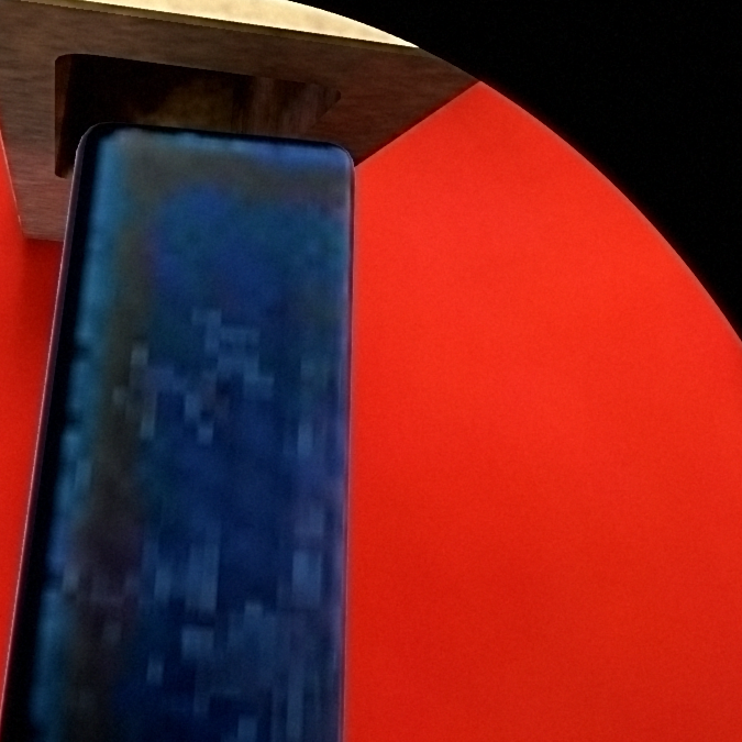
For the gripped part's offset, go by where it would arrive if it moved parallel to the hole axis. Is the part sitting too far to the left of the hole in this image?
No
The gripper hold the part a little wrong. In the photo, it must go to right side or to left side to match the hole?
Left side
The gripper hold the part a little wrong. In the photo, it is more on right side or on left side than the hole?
Right side
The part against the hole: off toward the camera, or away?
toward the camera
